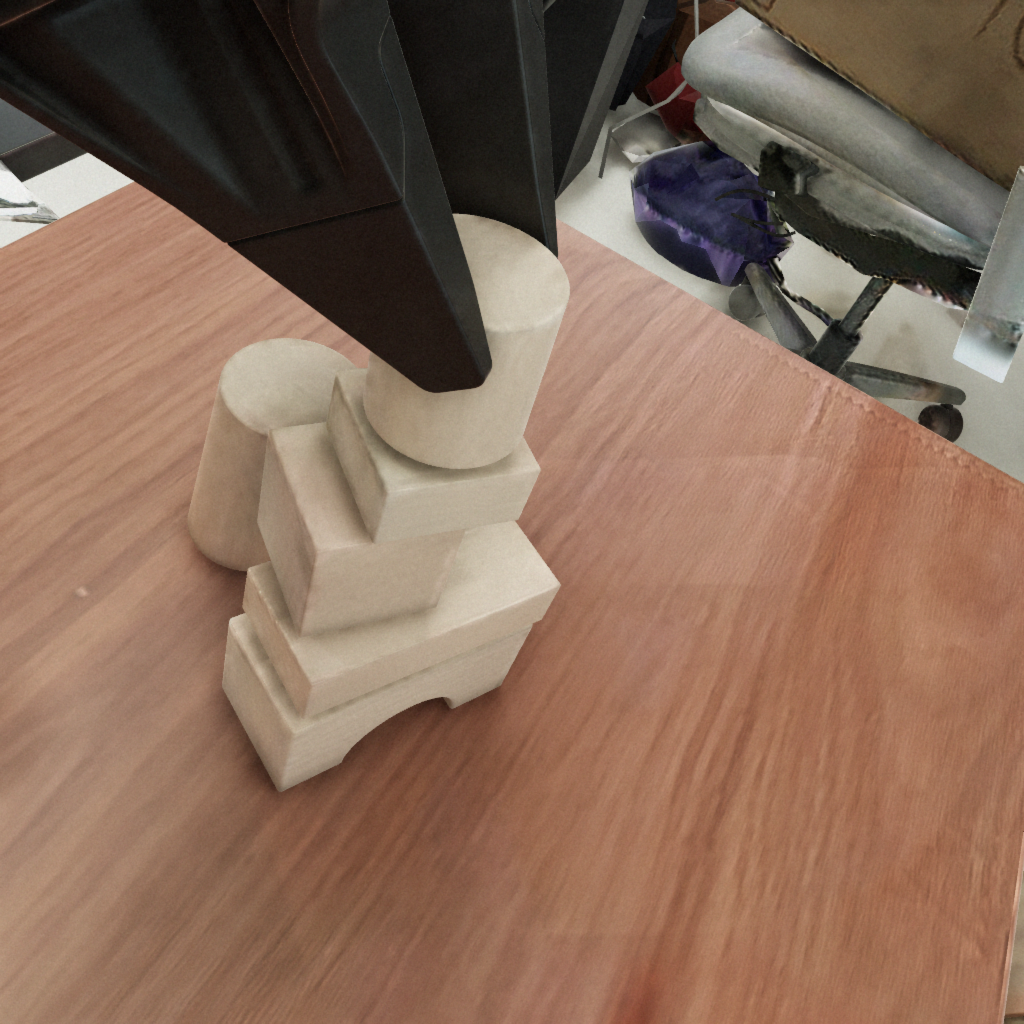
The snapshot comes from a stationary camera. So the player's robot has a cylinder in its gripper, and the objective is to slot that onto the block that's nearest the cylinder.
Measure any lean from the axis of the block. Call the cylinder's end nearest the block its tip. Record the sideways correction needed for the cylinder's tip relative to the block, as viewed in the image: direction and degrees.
Left, 3°
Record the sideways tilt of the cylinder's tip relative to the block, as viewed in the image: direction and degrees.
Right, 3°
